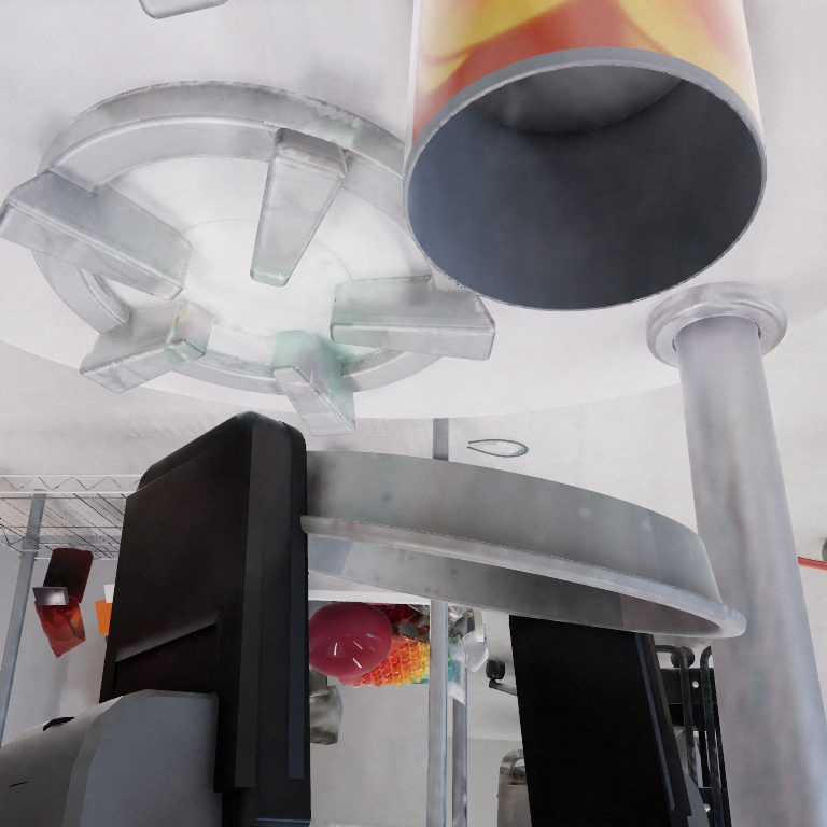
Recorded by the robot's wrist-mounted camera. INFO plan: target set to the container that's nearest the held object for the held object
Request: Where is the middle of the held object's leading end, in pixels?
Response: (472, 514)

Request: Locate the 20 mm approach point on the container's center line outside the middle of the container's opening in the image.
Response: (581, 301)

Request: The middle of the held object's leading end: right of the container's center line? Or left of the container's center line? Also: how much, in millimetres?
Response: left, 15.8 mm

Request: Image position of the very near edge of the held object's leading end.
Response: (442, 458)

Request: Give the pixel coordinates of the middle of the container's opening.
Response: (577, 209)

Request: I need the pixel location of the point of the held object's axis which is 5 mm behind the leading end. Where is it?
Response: (466, 553)

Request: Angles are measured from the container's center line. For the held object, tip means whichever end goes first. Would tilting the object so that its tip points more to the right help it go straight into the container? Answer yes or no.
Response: no

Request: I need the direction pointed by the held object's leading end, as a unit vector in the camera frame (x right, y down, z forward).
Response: [0.18, -0.94, 0.27]

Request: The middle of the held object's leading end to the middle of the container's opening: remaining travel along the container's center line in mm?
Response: 63.8 mm

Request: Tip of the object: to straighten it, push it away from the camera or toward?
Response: Away

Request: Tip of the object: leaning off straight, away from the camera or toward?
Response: Toward

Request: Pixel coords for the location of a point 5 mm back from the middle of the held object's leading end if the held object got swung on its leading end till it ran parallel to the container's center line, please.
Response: (471, 552)

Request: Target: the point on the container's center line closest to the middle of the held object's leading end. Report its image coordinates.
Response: (592, 555)

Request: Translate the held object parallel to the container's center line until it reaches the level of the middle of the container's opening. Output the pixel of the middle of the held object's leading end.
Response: (483, 149)

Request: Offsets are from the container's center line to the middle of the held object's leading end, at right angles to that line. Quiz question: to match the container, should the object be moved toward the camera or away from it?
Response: Away from it

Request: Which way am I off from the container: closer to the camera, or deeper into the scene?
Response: Closer to the camera.
